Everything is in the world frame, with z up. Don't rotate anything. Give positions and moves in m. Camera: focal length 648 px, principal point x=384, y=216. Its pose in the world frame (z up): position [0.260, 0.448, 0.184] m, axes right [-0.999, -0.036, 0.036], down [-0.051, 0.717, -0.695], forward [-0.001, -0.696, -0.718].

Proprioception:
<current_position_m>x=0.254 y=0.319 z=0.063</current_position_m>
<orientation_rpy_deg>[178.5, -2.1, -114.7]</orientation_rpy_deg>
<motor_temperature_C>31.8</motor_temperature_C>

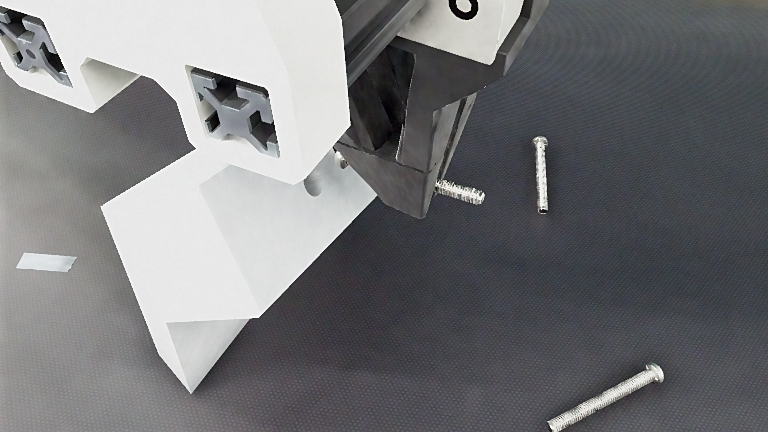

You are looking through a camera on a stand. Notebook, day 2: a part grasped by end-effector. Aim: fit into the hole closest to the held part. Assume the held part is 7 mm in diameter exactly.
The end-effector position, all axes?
x=0.254 y=0.319 z=0.063

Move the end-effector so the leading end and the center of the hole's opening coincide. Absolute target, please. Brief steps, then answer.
Now at x=0.254 y=0.319 z=0.063
Move by x=0.006 y=0.007 z=-0.004
x: 0.254 + 0.006 = 0.260
y: 0.319 + 0.007 = 0.326
z: 0.063 - 0.004 = 0.059
Final answer: x=0.260 y=0.326 z=0.059

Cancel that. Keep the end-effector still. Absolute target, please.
x=0.254 y=0.319 z=0.063
